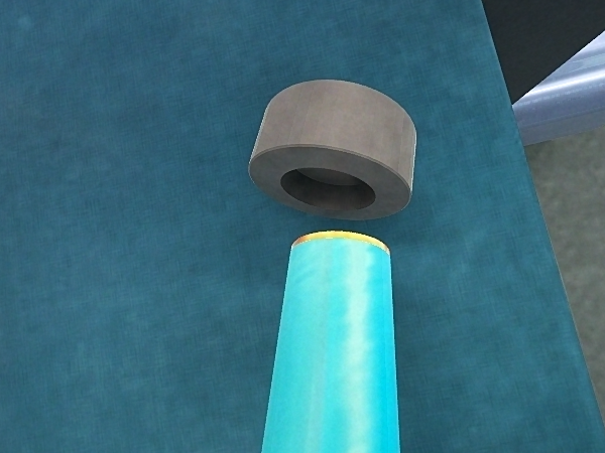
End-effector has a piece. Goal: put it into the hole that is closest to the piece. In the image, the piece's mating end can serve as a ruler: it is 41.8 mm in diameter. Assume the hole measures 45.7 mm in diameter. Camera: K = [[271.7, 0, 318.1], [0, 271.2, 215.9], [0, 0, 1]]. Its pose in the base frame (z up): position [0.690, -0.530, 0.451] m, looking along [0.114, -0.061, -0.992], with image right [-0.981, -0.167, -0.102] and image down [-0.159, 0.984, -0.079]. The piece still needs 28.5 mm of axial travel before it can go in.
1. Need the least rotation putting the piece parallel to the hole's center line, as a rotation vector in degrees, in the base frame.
[-11, 2, -6]
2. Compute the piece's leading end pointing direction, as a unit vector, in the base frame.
[0.11, -0.90, -0.43]
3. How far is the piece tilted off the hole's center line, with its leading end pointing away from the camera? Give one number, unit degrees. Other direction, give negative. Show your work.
If it were straight, the piece would be seen about 78° from end-on
It's seen about 68° from end-on
Its rear end leans 78 - 68 = 10° towards the camera, so its leading end points away from the camera
=> 10
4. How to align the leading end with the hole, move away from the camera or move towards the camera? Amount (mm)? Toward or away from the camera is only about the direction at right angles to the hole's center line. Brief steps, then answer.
Leading end at [339, 252], hole at [327, 192]
Gap along the axis ≈ 28.5 mm
Pushed straight in, it lands at [349, 192]
Its miss has a component of 3.6 px towards the camera
Scale that way ≈ 0.87 px/mm
Offset = 3.6 / 0.87 = 4.1 mm
=> away, 4.1 mm
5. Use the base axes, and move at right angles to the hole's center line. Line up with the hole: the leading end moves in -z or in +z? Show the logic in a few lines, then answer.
Move right ≈ -10.4 mm, along [-1.00, 0.02, -0.06]
Move away from the camera ≈ 4.1 mm, along [0.06, 0.26, -0.96]
z: -10.4 × -0.06 + 4.1 × -0.96 = -3.3 mm
=> -z
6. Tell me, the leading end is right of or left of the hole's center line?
right
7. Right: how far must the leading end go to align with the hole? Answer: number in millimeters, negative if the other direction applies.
-10.4
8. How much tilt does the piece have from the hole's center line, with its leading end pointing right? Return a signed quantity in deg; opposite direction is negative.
-6
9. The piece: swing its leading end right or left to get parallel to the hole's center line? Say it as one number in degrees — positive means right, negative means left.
6
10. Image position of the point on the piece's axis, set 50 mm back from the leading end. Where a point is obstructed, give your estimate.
[333, 389]
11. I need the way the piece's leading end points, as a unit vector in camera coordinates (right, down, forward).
[0.08, -0.86, 0.49]
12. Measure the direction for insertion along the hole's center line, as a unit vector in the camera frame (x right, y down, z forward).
[0.19, -0.93, 0.32]
